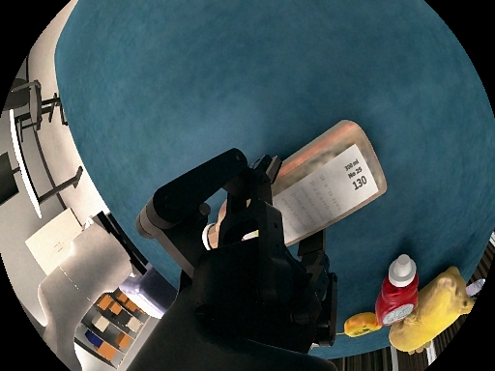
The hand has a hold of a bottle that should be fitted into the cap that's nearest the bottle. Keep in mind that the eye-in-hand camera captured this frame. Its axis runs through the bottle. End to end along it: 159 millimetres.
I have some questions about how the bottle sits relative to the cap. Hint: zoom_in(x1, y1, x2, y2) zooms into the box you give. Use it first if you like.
zoom_in(140, 130, 350, 340)
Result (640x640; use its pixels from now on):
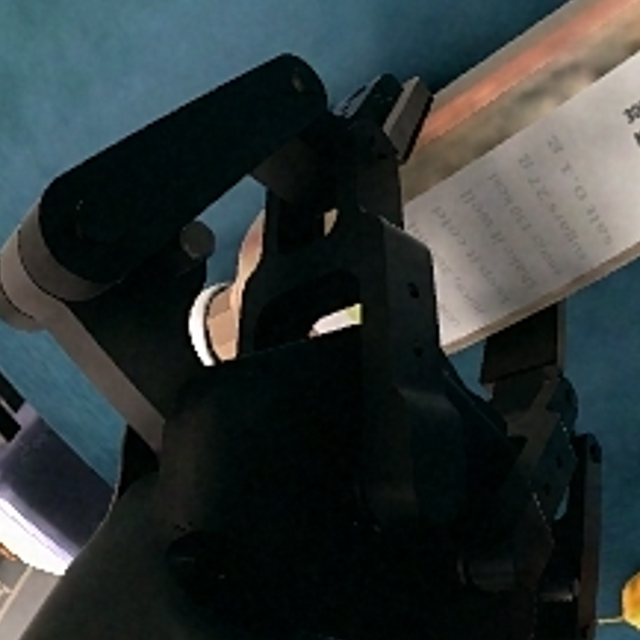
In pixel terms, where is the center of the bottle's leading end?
(247, 336)
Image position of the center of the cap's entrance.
(242, 337)
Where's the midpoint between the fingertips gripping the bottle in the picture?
(469, 204)
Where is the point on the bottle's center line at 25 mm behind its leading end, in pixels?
(300, 308)
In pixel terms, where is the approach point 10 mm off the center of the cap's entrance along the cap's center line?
(263, 331)
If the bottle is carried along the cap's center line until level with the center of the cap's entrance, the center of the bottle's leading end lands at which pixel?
(231, 340)
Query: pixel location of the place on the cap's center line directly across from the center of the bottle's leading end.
(257, 333)
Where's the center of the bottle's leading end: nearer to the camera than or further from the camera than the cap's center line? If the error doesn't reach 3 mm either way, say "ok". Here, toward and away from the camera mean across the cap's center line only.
Nearer
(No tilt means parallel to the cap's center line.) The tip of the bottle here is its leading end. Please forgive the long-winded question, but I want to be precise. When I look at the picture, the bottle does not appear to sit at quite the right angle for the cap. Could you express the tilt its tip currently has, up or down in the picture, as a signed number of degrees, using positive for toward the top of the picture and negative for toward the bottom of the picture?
-10°
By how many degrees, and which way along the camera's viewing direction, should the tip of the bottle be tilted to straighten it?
4° toward the camera
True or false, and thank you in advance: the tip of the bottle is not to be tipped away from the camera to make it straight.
True
